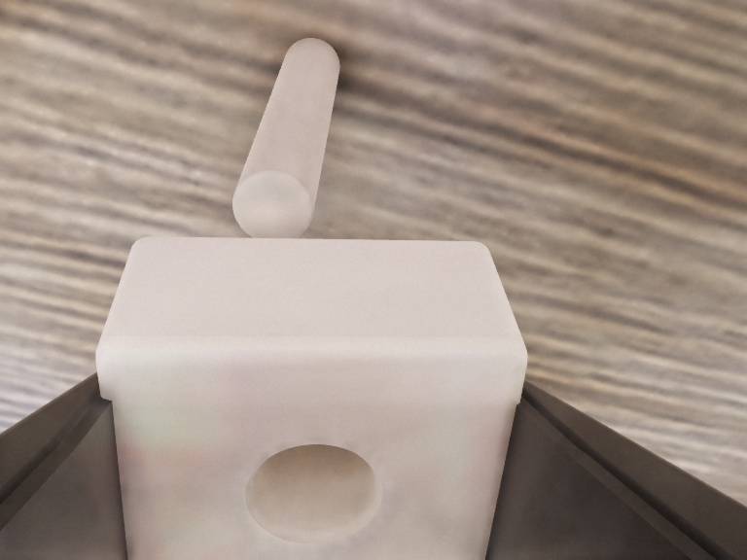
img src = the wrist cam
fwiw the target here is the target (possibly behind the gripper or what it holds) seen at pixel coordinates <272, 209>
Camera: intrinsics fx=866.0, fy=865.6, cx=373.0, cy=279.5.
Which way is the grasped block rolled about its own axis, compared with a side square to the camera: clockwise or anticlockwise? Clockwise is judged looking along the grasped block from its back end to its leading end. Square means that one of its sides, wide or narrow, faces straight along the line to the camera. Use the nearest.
Clockwise
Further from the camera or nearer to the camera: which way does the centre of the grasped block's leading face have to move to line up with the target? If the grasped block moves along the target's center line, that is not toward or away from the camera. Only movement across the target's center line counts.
Nearer
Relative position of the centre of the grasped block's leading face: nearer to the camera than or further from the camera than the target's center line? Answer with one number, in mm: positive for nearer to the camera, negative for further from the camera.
-6
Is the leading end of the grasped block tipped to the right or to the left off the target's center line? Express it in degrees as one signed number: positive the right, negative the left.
-5
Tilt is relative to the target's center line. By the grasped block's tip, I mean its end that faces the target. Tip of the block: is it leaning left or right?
Left.
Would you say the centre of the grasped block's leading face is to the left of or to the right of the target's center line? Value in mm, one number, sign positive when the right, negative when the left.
7
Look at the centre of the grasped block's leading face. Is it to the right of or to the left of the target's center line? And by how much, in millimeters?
Right, 7 mm
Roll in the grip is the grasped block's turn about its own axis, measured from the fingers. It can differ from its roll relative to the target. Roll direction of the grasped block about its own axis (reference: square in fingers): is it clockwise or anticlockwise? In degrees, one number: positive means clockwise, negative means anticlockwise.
-1
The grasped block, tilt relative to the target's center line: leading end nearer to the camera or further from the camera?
Further
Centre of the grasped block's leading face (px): [311, 375]
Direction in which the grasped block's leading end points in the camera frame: [-0.07, -0.52, 0.85]
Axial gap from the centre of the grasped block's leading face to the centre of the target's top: 19 mm
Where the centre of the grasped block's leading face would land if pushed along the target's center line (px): [326, 267]
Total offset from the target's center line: 9 mm
